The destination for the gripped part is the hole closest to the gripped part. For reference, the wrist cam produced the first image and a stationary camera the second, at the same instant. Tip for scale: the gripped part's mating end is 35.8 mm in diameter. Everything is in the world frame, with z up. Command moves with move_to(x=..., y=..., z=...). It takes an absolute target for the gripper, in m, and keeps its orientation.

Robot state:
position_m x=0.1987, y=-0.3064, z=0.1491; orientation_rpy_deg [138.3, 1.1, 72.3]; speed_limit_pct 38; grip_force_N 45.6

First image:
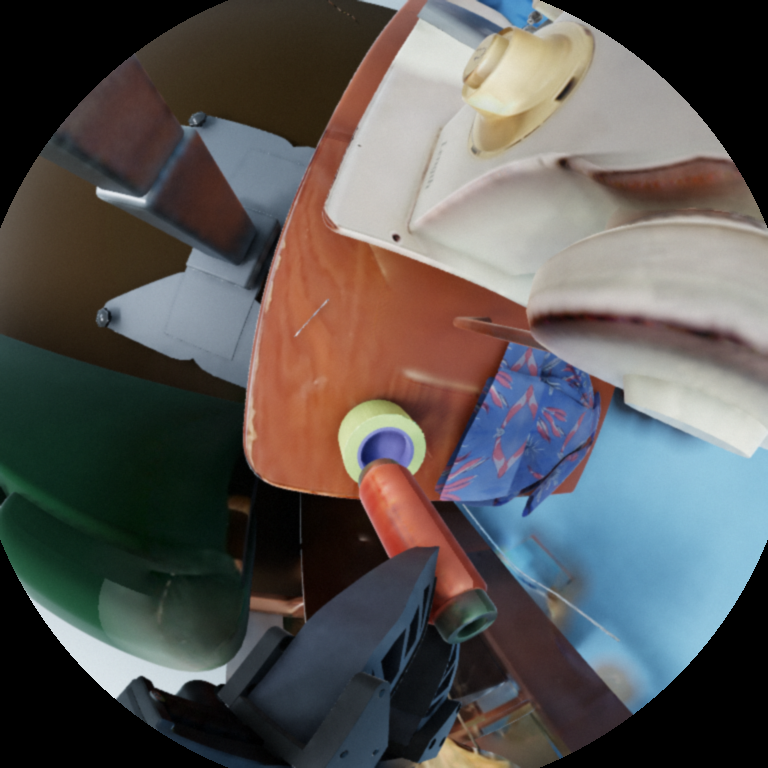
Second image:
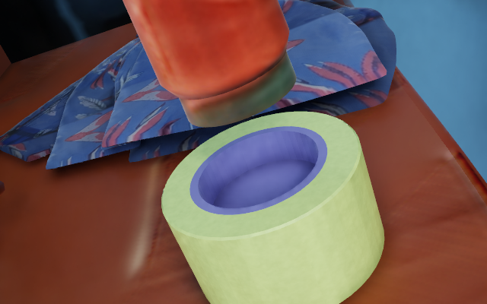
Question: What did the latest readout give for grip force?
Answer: 45.6 N
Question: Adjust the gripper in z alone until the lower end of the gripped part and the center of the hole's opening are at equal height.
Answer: move_to(x=0.1987, y=-0.3064, z=0.1194)
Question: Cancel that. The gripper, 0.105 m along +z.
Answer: move_to(x=0.1987, y=-0.3064, z=0.2541)
